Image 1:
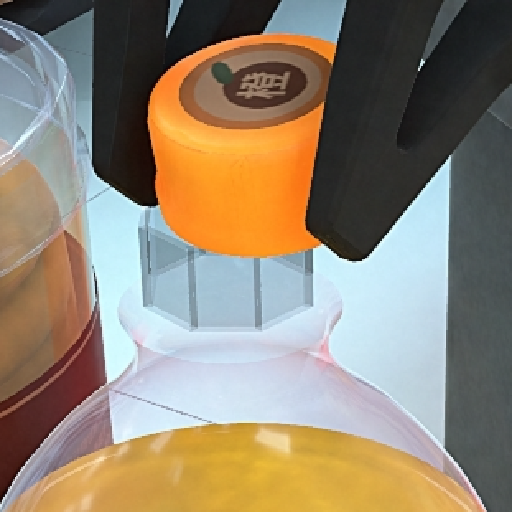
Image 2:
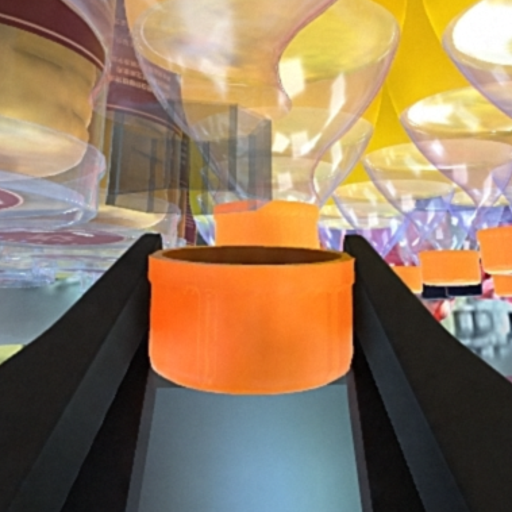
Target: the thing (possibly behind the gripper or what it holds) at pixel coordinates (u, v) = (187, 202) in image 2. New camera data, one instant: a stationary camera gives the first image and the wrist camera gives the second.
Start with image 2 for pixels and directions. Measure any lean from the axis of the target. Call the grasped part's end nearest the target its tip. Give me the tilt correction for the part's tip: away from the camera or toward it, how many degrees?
Away from the camera, 11°
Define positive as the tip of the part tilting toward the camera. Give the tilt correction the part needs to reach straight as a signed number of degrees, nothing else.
-11
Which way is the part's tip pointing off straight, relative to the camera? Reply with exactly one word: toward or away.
toward
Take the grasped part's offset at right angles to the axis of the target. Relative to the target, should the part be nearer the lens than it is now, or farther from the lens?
Nearer
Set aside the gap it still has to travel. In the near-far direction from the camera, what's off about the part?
It's too far from the camera.
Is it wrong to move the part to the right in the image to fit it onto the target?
Yes
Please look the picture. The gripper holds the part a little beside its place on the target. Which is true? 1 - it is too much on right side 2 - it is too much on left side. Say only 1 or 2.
1
